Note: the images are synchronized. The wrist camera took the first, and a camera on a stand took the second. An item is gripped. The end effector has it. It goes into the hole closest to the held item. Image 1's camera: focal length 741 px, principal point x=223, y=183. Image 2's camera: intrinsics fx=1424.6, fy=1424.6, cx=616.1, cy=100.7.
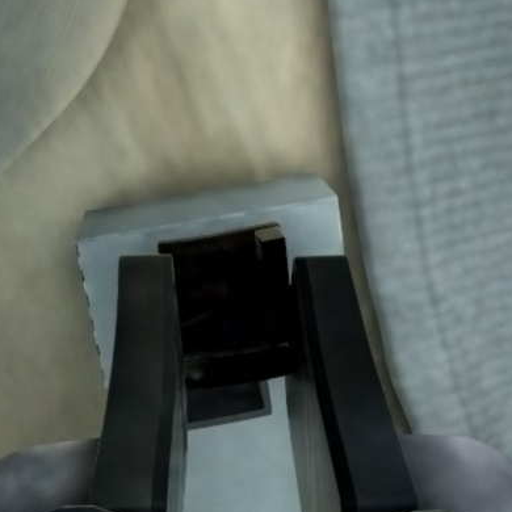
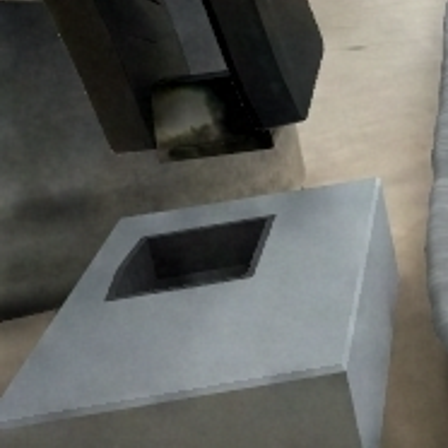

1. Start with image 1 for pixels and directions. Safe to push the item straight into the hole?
No. Shift the item 5.1 mm left and 14.9 mm farther from the camera. Then push it straight in.
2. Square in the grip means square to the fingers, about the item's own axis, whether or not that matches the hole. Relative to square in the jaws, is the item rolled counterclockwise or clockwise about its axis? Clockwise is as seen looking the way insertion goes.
counterclockwise
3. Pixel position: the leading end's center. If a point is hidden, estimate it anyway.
x=224, y=299
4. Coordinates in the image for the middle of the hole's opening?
x=198, y=358
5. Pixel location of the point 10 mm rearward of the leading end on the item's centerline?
x=231, y=329
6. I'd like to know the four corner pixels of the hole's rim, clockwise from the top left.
x=129, y=306, x=245, y=285, x=265, y=409, x=153, y=429
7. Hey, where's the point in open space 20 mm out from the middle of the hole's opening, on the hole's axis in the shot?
x=205, y=427
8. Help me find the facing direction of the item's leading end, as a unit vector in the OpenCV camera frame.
[-0.10, -0.23, 0.97]
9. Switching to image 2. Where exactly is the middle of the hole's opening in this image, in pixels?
x=191, y=255
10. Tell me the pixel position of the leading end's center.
x=227, y=135
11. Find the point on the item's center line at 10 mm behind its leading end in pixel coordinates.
x=214, y=72
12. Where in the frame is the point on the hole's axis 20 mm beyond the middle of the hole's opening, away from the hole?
x=160, y=124
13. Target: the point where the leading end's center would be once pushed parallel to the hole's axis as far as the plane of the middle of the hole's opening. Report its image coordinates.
x=245, y=214
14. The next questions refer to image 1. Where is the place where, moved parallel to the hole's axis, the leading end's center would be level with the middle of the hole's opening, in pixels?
x=217, y=268
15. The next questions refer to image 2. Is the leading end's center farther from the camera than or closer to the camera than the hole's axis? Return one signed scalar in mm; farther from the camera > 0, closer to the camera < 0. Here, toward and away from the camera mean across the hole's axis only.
13.1
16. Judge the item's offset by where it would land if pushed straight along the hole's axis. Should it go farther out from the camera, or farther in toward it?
Farther in toward the camera, 13.1 mm.
